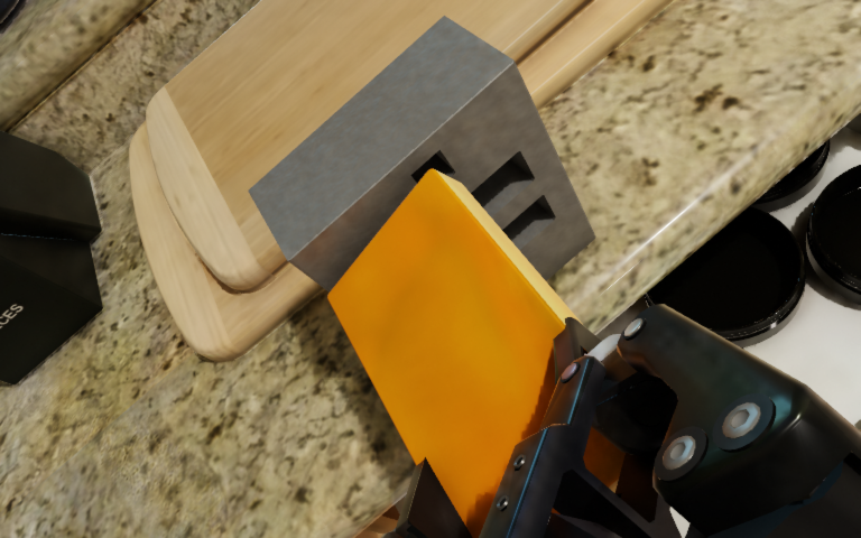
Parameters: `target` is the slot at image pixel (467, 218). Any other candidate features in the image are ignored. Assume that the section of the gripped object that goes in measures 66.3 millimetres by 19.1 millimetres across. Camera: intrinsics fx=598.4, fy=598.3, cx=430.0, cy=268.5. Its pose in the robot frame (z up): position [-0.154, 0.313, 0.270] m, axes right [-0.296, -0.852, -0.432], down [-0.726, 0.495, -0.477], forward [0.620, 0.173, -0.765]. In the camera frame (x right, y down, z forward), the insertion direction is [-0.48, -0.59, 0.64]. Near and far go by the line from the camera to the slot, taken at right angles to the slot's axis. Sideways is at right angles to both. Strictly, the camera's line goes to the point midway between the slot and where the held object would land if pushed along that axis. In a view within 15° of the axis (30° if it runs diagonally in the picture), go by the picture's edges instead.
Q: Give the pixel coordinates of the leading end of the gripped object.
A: (392, 238)
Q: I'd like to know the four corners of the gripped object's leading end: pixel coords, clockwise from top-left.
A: (430, 165), (461, 181), (359, 301), (324, 294)
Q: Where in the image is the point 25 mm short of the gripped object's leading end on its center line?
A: (423, 284)
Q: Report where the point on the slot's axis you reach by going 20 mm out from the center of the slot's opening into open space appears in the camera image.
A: (493, 245)
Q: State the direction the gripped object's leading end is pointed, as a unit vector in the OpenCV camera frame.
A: [-0.49, -0.68, 0.55]
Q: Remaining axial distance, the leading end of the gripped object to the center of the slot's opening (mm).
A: 7.5 mm
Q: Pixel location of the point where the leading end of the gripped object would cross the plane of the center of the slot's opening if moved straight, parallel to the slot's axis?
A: (383, 228)
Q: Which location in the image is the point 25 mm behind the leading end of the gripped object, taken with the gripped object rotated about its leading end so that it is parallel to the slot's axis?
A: (423, 278)
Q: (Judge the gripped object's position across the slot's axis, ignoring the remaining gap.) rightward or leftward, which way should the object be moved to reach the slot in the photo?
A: rightward
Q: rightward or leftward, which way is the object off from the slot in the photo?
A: leftward
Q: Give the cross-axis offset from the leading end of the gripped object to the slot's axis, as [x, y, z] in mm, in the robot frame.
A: [6.6, -28.1, -27.6]
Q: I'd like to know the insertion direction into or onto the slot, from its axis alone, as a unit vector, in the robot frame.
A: [0.97, 0.23, 0.00]
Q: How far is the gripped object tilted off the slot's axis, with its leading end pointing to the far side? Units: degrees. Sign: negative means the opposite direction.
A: -7
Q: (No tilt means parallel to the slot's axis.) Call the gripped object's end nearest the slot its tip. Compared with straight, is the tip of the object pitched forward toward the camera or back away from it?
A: The tip is pitched forward toward the camera.
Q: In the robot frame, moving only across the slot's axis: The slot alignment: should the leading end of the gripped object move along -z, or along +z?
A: -z
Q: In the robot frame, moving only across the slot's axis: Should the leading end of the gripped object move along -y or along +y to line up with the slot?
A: -y
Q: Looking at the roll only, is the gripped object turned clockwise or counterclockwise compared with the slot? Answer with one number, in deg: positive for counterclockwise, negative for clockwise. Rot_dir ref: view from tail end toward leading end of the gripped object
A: 18
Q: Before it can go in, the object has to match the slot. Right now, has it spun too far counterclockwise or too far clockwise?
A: counterclockwise
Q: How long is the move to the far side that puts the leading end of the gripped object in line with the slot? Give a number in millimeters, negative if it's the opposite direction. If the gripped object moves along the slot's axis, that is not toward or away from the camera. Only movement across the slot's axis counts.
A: 28.3
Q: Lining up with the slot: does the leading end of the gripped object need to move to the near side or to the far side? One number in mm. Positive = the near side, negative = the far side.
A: -28.3
